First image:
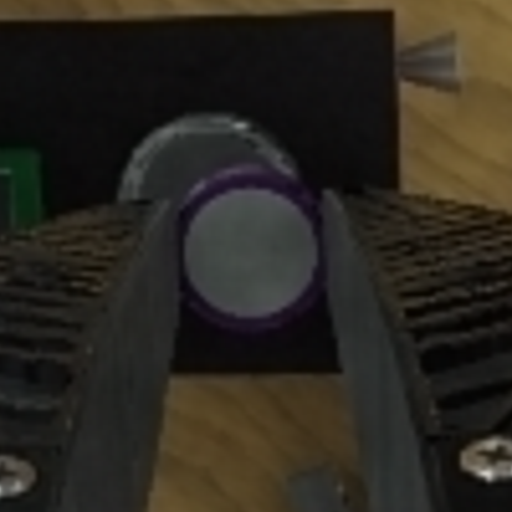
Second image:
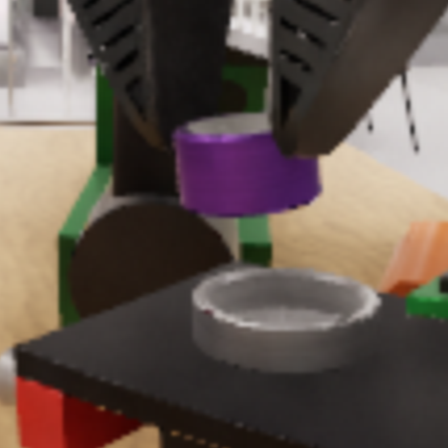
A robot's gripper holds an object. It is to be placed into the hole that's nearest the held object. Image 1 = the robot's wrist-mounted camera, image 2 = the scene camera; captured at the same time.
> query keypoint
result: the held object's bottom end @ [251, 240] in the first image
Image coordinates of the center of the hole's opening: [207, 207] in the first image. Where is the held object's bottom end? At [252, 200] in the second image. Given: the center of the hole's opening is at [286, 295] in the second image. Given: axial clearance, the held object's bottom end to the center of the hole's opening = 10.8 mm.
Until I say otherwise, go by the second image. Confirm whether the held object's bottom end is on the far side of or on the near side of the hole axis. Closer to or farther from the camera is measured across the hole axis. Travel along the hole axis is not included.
Far side
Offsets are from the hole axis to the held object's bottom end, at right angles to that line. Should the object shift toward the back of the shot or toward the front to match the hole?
Toward the front
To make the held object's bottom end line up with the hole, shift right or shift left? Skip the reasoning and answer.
Right
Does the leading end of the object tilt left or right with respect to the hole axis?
Right
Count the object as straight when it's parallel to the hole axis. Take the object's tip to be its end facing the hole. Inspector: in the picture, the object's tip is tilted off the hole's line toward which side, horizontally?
Right
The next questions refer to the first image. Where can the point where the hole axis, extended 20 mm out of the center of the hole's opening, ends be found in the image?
[181, 237]
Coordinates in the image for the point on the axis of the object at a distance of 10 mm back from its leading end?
[250, 252]
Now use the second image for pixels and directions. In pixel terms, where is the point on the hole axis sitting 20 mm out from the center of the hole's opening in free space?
[289, 139]
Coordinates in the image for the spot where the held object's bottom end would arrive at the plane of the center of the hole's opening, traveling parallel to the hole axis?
[251, 281]
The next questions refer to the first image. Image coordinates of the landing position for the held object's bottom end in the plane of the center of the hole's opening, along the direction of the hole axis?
[261, 224]
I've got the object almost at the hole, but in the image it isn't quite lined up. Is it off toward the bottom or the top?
bottom
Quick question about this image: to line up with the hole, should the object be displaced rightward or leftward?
It should be displaced leftward.
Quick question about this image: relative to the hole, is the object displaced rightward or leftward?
It's displaced rightward.
